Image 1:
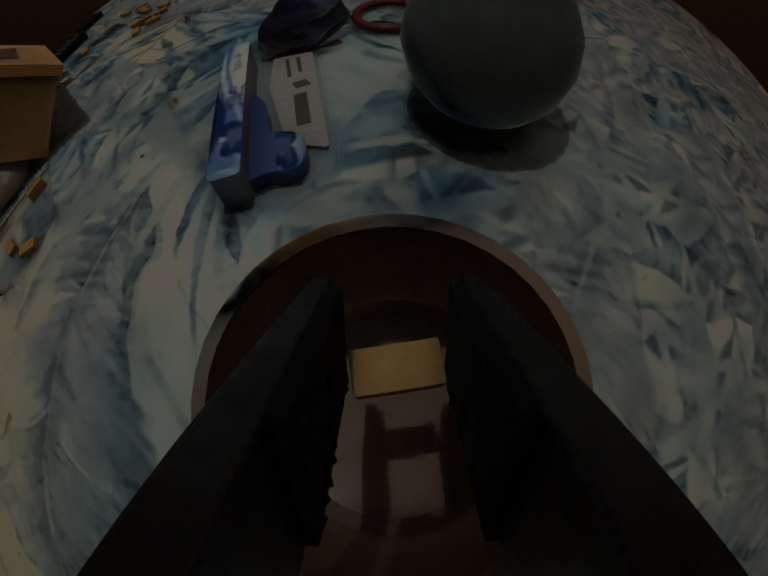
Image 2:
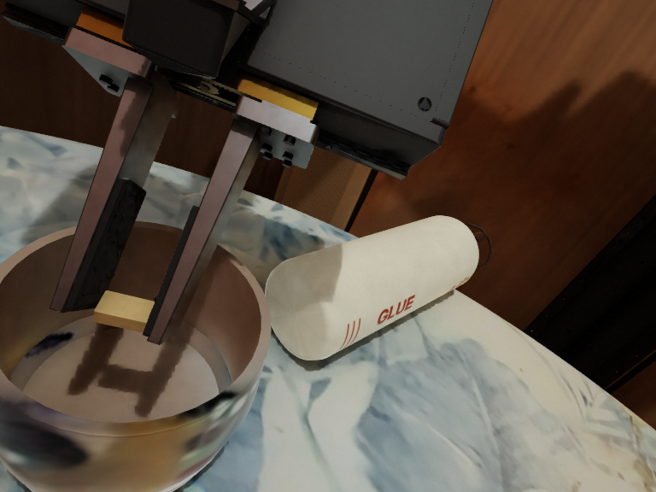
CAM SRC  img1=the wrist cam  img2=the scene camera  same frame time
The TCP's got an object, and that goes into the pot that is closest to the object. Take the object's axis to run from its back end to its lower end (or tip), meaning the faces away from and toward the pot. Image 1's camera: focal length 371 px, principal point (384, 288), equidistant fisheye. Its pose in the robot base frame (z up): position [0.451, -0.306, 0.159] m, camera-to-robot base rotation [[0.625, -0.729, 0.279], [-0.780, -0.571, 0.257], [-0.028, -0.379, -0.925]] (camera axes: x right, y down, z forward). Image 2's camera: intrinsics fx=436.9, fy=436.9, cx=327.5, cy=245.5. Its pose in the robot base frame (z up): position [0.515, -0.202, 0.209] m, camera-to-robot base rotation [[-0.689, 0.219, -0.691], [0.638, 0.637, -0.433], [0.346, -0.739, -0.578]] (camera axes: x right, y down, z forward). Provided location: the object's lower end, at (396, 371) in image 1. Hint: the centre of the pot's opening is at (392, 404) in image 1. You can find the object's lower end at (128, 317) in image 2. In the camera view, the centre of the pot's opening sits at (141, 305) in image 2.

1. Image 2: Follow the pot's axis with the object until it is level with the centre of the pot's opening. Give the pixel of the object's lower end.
(128, 319)

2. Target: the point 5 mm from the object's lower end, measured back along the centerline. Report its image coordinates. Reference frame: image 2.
(129, 308)

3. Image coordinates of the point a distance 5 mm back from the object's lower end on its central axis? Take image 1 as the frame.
(397, 367)

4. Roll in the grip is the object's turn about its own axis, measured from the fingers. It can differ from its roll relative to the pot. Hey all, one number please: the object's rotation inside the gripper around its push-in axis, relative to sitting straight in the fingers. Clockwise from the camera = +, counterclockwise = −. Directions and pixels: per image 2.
-8°

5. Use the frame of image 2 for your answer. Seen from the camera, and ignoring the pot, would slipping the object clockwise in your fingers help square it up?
Yes

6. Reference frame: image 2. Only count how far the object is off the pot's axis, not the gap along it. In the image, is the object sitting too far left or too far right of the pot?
Left

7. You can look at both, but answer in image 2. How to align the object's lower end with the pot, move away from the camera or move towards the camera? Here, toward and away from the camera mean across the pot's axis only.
Away

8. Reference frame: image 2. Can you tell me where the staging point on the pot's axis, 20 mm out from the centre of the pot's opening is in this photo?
(147, 267)

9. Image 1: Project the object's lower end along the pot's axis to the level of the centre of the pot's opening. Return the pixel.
(396, 372)

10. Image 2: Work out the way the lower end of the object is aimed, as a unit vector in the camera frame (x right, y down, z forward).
[-0.34, 0.74, 0.58]

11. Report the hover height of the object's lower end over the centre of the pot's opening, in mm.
0.7

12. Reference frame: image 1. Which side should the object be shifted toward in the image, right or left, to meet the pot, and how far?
Left, 1.1 mm

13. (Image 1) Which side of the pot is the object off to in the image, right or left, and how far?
Right, 1.1 mm

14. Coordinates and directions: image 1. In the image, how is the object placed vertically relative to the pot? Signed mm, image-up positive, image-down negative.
+7.4 mm

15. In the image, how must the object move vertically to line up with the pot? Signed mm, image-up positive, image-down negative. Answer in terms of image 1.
-7.4 mm
